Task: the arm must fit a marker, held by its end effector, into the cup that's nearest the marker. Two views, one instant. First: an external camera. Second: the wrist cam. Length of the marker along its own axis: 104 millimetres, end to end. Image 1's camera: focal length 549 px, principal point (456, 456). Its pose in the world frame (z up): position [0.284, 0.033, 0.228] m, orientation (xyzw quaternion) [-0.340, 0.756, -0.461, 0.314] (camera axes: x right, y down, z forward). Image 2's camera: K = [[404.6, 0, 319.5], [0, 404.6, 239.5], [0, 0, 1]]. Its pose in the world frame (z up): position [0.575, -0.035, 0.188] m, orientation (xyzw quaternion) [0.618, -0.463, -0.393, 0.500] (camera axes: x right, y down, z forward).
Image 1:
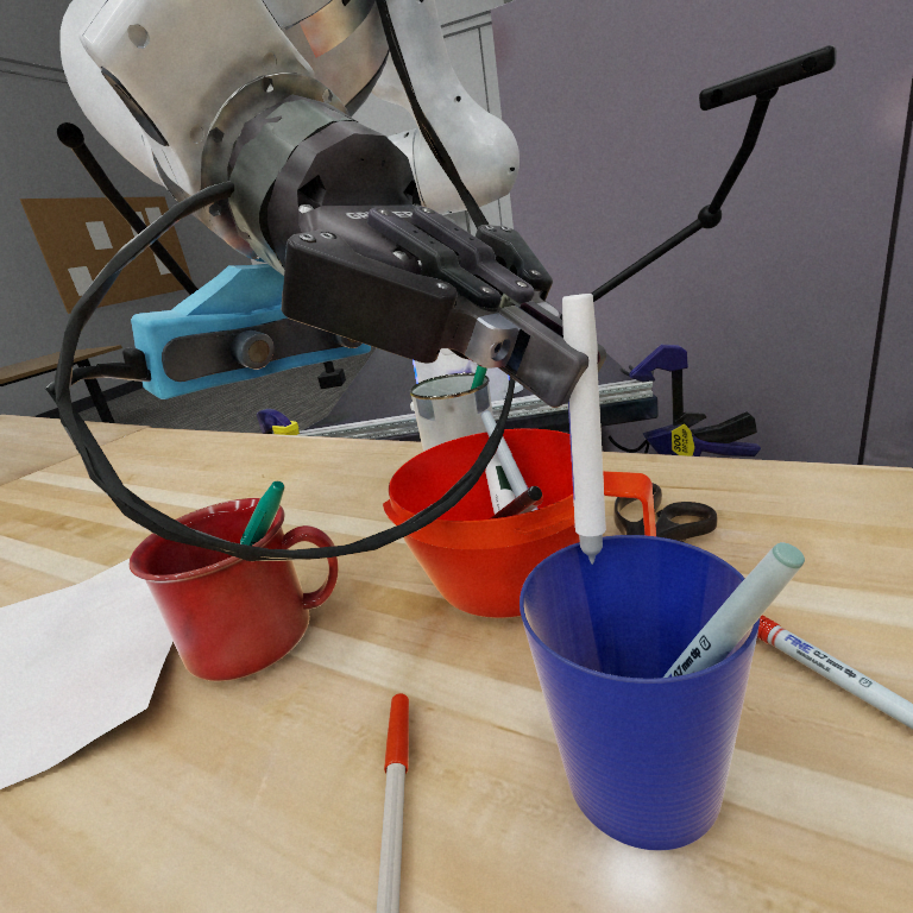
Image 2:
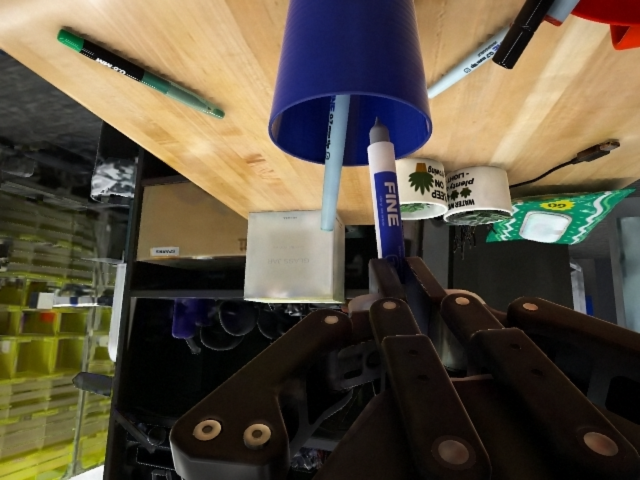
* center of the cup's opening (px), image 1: (631, 594)
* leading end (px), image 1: (592, 563)
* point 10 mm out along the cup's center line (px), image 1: (630, 571)
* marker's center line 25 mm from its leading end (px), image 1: (589, 506)
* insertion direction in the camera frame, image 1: [0.16, 0.91, 0.38]
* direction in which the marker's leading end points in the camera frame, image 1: [0.13, 0.94, 0.31]
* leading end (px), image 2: (377, 116)
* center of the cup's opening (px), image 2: (349, 136)
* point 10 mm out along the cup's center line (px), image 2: (348, 155)
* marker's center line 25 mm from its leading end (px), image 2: (382, 168)
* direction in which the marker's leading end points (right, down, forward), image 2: [-0.06, -0.98, 0.21]
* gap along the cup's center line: 0.1 mm
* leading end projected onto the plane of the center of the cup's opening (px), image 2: (377, 116)
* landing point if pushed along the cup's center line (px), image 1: (592, 563)
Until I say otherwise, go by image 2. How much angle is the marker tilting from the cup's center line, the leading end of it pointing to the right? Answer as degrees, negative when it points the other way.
-5
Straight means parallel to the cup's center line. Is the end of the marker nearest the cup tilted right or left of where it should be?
left
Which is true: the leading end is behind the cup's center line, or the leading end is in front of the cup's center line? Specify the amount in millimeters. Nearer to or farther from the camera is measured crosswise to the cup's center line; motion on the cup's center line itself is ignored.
in front, 20.0 mm
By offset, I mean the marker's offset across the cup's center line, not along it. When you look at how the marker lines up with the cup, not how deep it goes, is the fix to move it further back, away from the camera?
Yes
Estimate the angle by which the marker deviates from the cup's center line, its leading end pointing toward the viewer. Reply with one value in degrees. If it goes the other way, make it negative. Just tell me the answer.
-1
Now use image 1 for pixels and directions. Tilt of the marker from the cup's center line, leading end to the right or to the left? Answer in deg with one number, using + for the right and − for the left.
-1
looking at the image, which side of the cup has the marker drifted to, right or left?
left
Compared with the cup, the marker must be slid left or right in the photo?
Right
